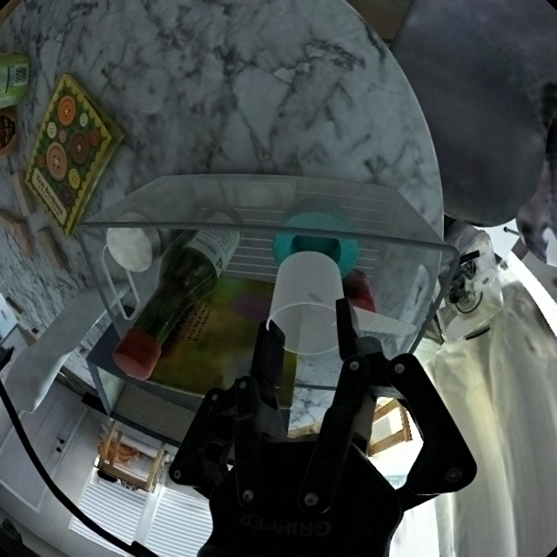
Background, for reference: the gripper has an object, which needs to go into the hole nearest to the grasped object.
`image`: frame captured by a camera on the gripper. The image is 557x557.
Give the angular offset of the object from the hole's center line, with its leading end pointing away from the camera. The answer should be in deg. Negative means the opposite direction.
-4.3
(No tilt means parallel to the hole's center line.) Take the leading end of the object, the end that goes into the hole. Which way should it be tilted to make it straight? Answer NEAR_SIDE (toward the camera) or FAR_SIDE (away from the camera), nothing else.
FAR_SIDE
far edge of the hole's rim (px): [313, 273]
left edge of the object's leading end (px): [277, 275]
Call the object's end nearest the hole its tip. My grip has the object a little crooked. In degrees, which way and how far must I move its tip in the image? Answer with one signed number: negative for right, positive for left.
-1.7°
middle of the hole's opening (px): [315, 252]
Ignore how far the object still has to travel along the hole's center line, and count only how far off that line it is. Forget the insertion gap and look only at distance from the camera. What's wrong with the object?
Too close to the camera.
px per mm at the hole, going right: 1.1
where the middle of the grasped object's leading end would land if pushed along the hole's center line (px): [311, 238]
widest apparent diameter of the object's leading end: 62 px
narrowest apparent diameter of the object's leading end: 49 px
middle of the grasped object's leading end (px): [309, 276]
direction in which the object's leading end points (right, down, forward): [0.11, -0.64, 0.76]
